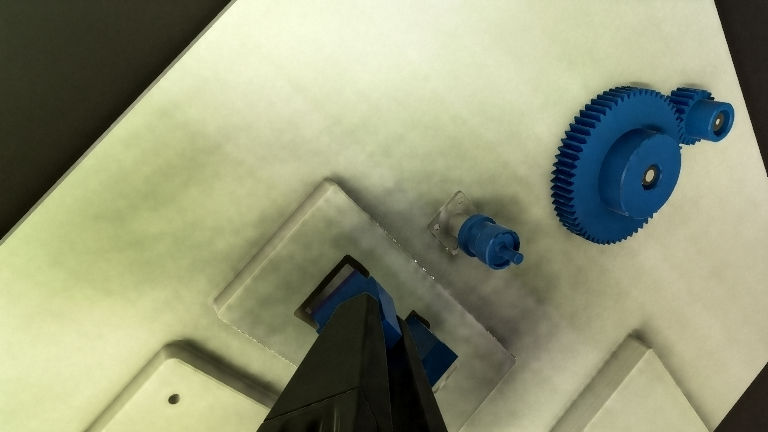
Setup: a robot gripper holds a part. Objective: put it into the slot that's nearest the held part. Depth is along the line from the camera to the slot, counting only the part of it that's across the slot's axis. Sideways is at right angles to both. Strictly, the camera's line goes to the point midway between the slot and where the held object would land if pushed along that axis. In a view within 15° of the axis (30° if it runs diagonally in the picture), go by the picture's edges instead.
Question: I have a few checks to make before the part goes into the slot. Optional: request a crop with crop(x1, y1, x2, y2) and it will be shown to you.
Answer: crop(270, 210, 410, 350)
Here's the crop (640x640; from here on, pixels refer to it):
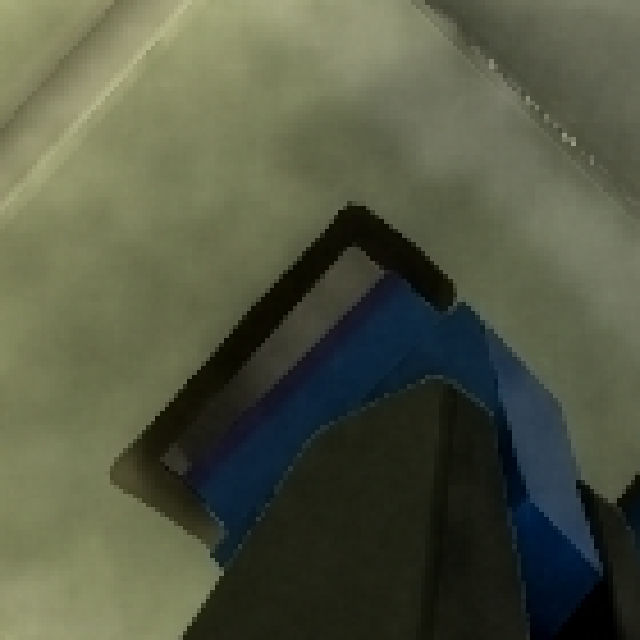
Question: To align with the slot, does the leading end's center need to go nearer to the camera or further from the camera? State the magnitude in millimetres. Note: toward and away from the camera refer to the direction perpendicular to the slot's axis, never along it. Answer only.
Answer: further, 2.6 mm
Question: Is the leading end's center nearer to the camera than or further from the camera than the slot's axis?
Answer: nearer
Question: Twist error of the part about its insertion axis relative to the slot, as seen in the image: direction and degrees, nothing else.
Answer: clockwise 5°
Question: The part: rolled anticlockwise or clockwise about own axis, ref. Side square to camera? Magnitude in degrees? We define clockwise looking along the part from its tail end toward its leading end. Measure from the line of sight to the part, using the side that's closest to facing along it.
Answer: anticlockwise, 2 degrees
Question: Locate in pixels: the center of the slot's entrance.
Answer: (290, 380)
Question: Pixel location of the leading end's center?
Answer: (316, 400)
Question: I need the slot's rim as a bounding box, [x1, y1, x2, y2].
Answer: [155, 242, 419, 516]
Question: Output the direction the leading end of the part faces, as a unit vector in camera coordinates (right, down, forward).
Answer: [-0.48, -0.32, 0.82]
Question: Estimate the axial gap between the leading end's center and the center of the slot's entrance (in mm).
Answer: 7.2 mm
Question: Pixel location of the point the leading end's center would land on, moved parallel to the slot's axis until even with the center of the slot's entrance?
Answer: (273, 352)
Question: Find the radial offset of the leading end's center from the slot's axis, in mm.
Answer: 2.6 mm
